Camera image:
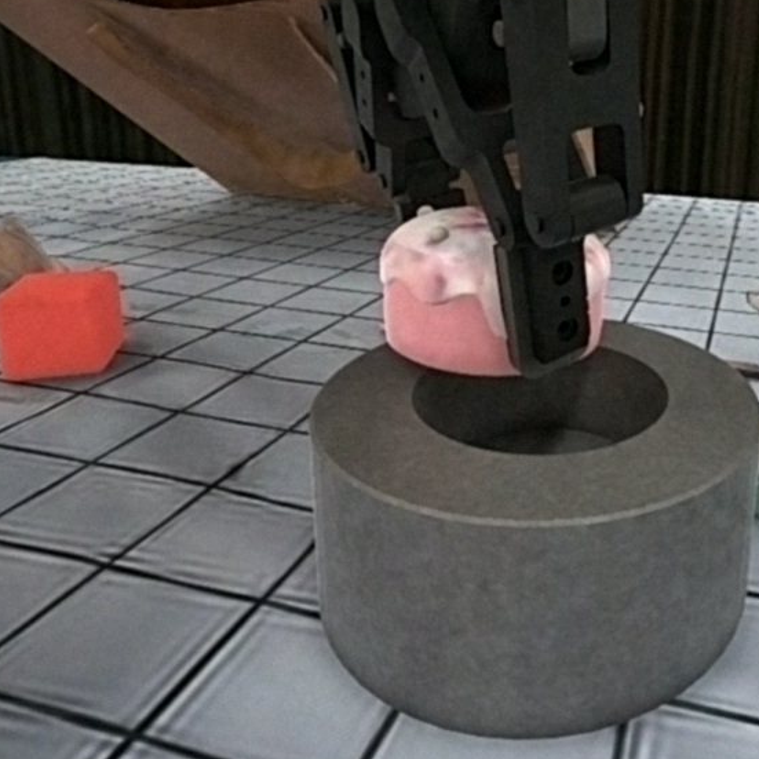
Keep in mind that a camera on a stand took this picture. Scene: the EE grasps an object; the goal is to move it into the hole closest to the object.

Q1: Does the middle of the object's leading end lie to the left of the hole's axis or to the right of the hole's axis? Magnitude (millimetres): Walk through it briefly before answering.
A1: Leading end at (494, 338), hole at (542, 387)
Gap along the axis ≈ 3.1 mm
Pushed straight in, it lands at (494, 347)
Its miss has a component of 48.0 px to the left
Scale that way ≈ 3.47 px/mm
Offset = 48.0 / 3.47 = 13.8 mm
Final answer: 13.8 mm left
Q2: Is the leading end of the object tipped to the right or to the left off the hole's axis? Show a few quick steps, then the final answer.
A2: Leading end at (494, 338)
10 mm back along its center line: (496, 306)
If it were straight, that would be at (494, 307)
The difference has a component of 1.2 px to the right
At about 3.31 px/mm, that's 1.2 / 3.31 = 0.4 mm
Its rear end leans asin(0.4 / 10) = 2° that way, so its leading end points to the left
Final answer: left
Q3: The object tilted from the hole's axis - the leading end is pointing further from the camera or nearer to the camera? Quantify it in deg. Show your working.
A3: Leading end at (494, 338)
10 mm back along its center line: (496, 306)
If it were straight, that would be at (494, 307)
The difference has a component of 0.3 px further from the camera
At about 1.1 px/mm, that's 0.3 / 1.1 = 0.3 mm
Its rear end leans asin(0.3 / 10) = 2° that way, so its leading end points nearer to the camera
Final answer: 2° nearer
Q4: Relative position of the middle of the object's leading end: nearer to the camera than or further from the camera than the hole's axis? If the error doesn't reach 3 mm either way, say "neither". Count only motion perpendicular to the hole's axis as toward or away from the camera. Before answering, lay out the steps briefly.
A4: Leading end at (494, 338), hole at (542, 387)
Gap along the axis ≈ 3.1 mm
Pushed straight in, it lands at (494, 347)
Its miss has a component of 40.2 px further from the camera
Scale that way ≈ 1.43 px/mm
Offset = 40.2 / 1.43 = 28.1 mm
Final answer: further
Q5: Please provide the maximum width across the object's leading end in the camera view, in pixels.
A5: 207
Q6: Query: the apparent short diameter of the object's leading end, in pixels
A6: 72
